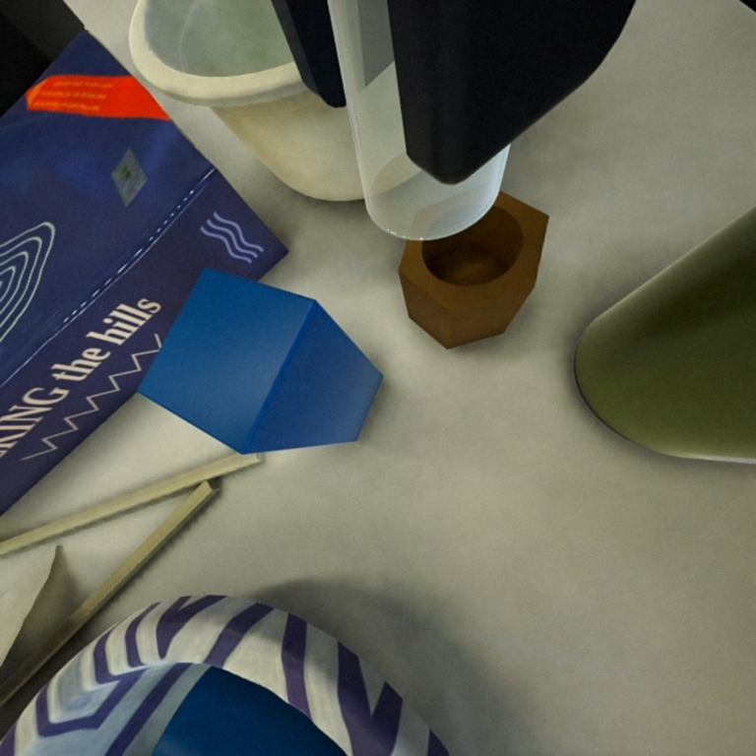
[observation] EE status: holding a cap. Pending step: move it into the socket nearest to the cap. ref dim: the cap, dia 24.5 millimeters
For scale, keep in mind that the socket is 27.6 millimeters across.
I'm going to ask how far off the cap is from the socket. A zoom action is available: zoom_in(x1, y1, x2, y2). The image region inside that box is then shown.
zoom_in(280, 60, 640, 420)
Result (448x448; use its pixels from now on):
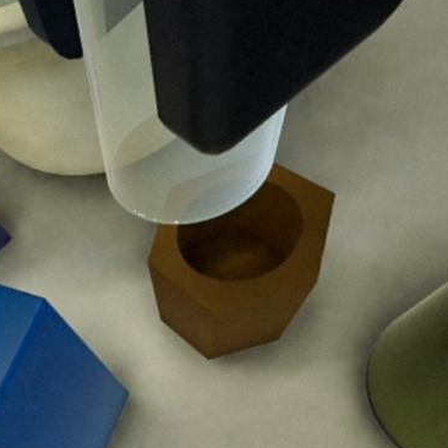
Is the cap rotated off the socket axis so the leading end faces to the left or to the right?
Left
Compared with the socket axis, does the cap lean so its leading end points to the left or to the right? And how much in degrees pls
3° left
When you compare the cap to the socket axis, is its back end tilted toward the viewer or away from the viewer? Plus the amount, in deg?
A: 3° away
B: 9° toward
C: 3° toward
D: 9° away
A
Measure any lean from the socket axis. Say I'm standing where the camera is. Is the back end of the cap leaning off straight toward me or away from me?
Away
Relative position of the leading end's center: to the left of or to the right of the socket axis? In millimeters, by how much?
10 mm left
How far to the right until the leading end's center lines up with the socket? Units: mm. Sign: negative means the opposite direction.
+10
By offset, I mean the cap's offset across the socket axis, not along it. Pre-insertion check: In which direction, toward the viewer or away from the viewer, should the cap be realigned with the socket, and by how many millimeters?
Away from the viewer, 10 mm
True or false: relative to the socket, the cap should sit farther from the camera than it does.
True
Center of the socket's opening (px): [236, 228]
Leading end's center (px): [186, 158]
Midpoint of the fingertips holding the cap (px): [190, 22]
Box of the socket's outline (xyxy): [176, 178, 302, 280]
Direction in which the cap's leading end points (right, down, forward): [0.18, 0.27, 0.95]
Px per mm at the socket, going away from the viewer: 3.7
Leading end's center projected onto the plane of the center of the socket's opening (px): [189, 268]
